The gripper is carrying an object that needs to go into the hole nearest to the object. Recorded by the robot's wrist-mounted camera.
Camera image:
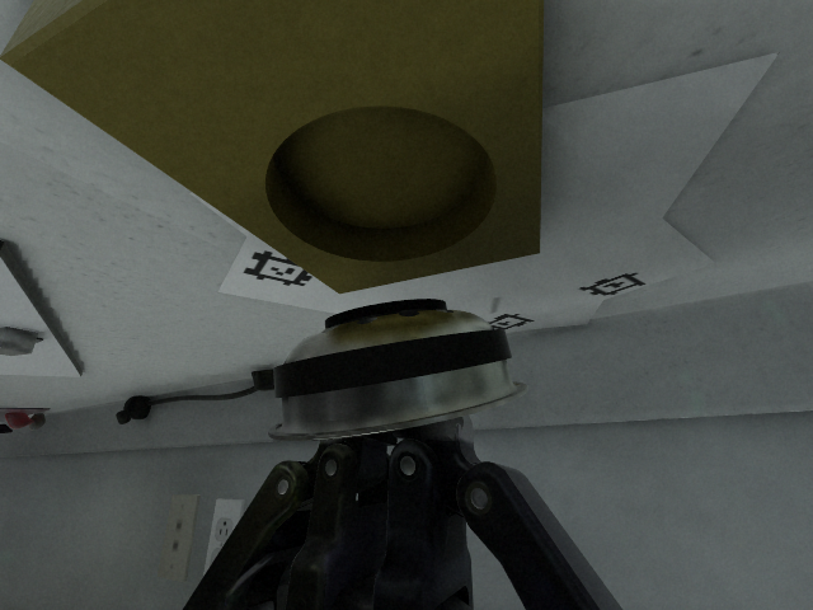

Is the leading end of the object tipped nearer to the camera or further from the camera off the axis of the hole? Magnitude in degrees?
nearer, 11.2 deg
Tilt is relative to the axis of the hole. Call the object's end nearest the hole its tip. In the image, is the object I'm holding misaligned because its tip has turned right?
No
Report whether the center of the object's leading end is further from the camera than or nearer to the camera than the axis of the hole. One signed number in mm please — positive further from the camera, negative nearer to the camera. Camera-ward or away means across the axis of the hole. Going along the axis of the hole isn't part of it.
+7.9
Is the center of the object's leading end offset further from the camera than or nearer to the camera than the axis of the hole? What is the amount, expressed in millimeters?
further, 7.9 mm
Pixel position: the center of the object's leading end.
[386, 313]
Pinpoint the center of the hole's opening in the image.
[384, 207]
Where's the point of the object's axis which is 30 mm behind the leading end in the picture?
[400, 401]
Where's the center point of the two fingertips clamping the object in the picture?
[396, 332]
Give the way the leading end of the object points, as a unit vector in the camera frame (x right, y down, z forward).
[-0.16, -0.97, 0.17]
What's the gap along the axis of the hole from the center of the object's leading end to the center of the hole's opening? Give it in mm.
38.9 mm
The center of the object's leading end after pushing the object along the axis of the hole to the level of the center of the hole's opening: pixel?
[383, 220]
